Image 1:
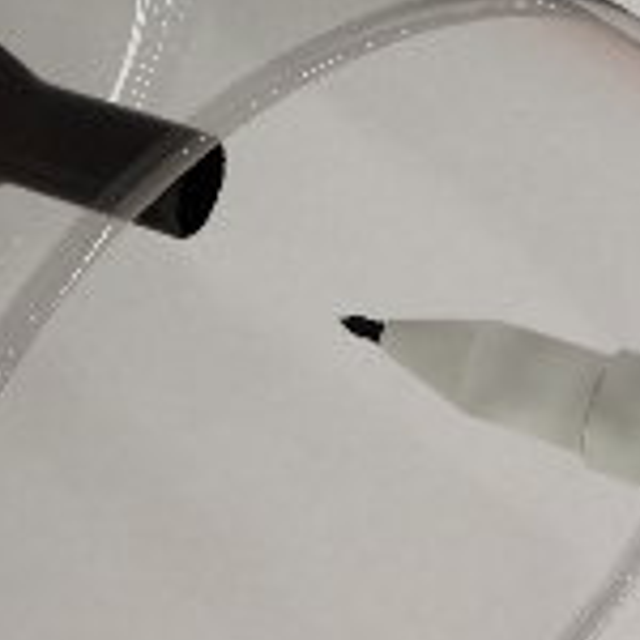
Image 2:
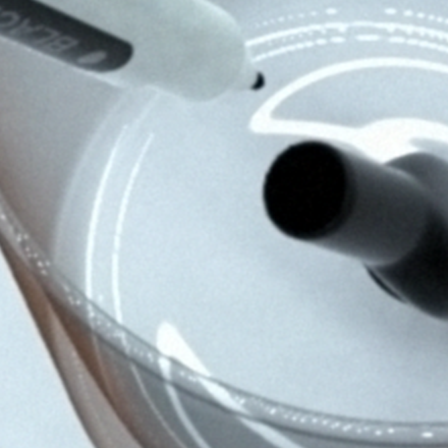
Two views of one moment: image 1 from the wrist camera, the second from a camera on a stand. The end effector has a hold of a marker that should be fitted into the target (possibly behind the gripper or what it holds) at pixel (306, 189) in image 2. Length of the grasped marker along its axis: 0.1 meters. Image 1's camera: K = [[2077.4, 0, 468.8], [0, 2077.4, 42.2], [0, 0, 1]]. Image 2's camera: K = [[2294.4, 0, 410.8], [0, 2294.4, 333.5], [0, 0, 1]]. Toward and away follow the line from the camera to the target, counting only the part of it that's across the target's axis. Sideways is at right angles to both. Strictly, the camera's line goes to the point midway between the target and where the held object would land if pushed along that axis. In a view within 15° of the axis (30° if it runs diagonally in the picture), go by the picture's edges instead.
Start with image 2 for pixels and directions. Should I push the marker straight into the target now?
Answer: No. Tilt the marker's rear end 4° away from the camera, pivoting on its leading end. Move the marker 7.8 mm down in the image and 1.5 mm away from the camera. Then slide it straight in.
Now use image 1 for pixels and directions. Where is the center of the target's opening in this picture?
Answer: (200, 187)
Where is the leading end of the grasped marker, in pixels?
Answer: (336, 318)
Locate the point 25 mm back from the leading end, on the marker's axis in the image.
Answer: (598, 405)
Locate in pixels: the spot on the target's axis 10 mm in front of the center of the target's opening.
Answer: (297, 217)
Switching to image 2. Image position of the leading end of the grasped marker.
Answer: (265, 85)
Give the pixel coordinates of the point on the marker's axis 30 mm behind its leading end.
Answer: (112, 12)
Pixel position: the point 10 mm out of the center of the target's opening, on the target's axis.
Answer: (259, 172)
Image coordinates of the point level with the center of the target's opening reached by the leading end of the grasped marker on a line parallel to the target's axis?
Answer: (346, 120)
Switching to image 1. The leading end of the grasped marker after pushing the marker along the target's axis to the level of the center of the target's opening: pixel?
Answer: (163, 262)
